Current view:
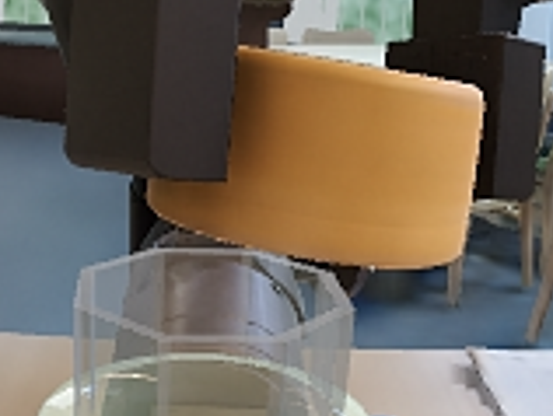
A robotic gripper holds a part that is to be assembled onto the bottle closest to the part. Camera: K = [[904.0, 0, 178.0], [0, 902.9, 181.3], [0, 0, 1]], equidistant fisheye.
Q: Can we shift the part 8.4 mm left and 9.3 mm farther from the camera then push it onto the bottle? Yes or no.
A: No. That move goes the wrong way. Swing the part's top 6° left and 5° closer to the camera, pivoting on its leading end. Move the part 8.4 mm left and 9.3 mm closer to the camera. Then guide it straight on.
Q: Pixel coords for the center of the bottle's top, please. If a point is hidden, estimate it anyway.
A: [211, 288]
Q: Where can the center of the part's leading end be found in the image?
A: [303, 225]
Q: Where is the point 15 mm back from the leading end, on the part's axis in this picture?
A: [328, 74]
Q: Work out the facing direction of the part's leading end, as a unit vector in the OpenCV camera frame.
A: [-0.15, 0.98, 0.15]
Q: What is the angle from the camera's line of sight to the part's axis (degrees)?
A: 80°
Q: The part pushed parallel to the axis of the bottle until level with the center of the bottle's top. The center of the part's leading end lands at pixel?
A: [301, 262]
